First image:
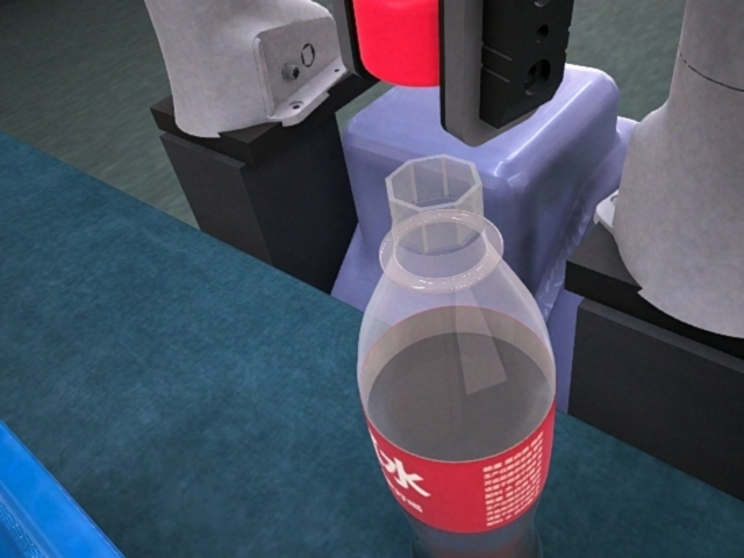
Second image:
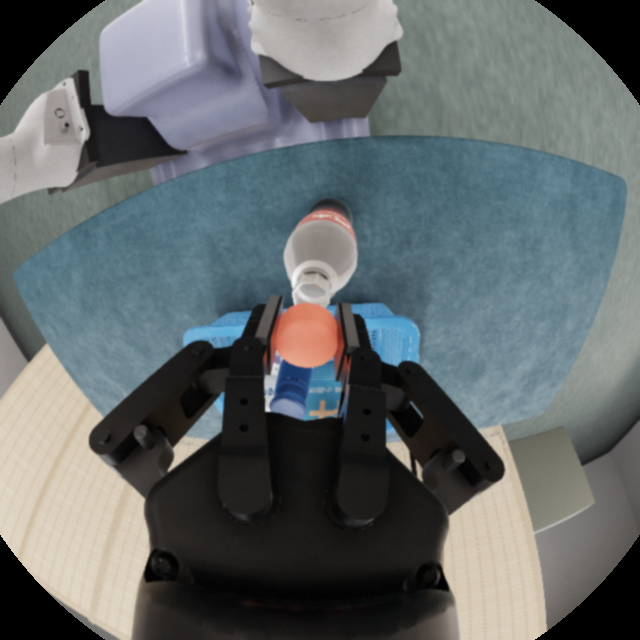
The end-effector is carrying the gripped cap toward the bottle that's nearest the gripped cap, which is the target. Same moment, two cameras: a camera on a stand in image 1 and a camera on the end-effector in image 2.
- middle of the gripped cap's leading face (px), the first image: (431, 54)
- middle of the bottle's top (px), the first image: (432, 181)
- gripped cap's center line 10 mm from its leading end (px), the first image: (429, 6)
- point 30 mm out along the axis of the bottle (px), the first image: (419, 63)
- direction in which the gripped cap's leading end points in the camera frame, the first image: [0.12, 0.69, 0.71]
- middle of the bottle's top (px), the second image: (310, 298)
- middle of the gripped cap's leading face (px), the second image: (307, 325)
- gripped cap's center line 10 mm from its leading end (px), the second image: (306, 338)
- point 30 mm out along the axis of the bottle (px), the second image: (304, 327)
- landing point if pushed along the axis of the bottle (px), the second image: (313, 295)
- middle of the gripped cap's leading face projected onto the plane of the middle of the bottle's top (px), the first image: (443, 179)
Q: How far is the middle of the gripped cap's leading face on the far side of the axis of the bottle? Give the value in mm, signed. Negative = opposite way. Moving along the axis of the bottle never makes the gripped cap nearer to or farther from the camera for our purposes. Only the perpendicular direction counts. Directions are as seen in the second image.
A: -2.3
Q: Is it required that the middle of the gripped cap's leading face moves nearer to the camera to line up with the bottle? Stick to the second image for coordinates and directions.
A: no
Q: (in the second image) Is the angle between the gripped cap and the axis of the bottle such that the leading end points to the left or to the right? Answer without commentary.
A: left
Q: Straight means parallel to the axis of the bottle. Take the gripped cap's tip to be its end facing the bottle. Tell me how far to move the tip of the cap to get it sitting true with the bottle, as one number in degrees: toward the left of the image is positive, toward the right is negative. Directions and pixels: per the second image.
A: -4°
